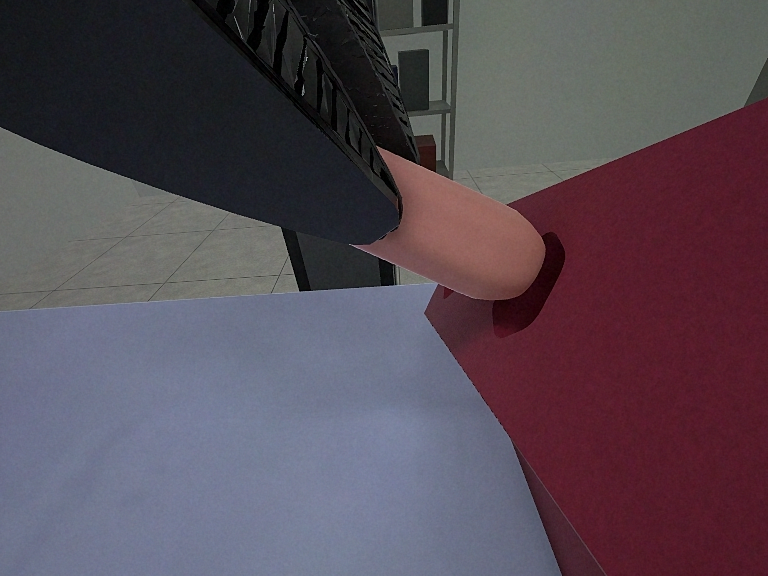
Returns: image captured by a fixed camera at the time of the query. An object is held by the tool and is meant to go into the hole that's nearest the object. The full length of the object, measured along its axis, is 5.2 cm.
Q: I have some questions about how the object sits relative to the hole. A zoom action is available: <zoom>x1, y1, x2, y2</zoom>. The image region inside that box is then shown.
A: <zoom>350, 50, 680, 380</zoom>
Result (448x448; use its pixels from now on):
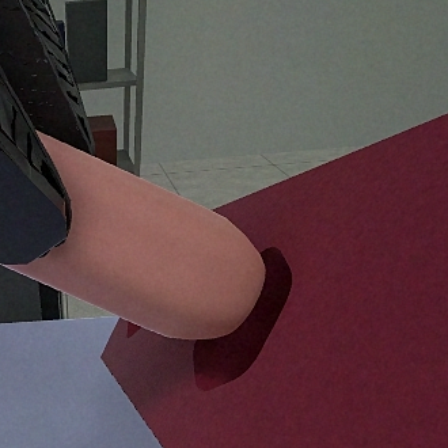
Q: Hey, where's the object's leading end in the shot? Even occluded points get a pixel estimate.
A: (240, 298)
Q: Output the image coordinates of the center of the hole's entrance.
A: (235, 319)
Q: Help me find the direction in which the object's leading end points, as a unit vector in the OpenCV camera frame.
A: [0.92, 0.40, 0.04]
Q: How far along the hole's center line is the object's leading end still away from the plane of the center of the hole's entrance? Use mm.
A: 1.8 mm
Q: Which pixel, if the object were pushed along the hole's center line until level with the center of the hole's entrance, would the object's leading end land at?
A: (250, 303)
